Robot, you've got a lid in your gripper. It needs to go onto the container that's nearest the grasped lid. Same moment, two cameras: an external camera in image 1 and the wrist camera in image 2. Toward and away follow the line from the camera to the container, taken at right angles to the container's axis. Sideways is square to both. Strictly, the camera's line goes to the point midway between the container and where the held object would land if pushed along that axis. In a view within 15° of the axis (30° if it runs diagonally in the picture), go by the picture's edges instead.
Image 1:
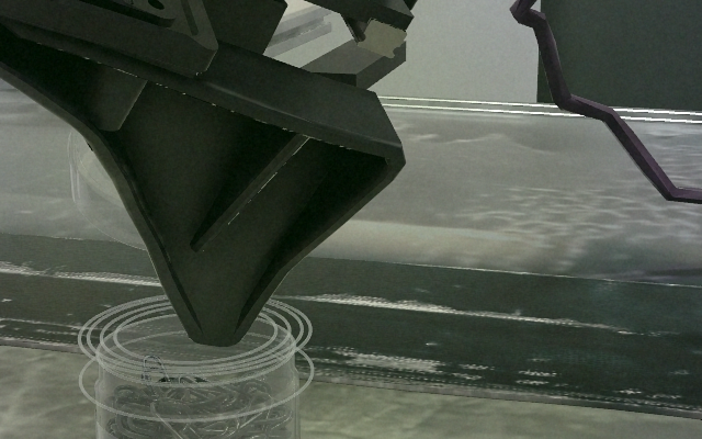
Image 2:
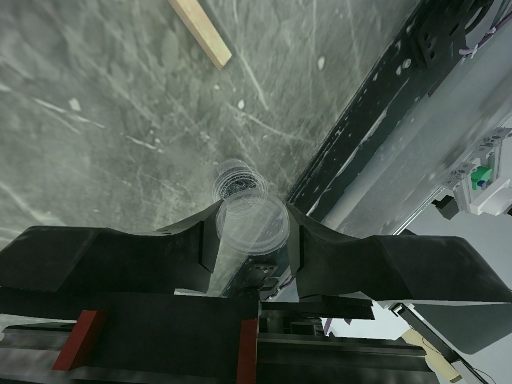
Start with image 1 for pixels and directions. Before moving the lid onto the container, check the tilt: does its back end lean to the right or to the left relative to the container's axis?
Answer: right
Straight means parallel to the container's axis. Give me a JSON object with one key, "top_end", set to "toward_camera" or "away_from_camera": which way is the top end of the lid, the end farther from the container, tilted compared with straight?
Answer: {"top_end": "toward_camera"}
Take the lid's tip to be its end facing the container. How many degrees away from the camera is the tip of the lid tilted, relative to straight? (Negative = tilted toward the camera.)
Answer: 23°
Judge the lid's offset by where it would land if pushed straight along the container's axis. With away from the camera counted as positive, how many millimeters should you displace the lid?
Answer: 2.1 mm
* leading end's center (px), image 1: (192, 180)
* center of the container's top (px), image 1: (196, 329)
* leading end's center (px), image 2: (253, 220)
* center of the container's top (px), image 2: (242, 196)
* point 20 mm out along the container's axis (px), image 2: (248, 206)
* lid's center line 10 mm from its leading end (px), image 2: (252, 228)
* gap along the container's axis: 39.6 mm
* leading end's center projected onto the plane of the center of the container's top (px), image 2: (240, 196)
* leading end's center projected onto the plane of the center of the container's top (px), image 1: (197, 332)
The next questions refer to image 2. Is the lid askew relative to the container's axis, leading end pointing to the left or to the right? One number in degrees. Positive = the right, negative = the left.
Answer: 20
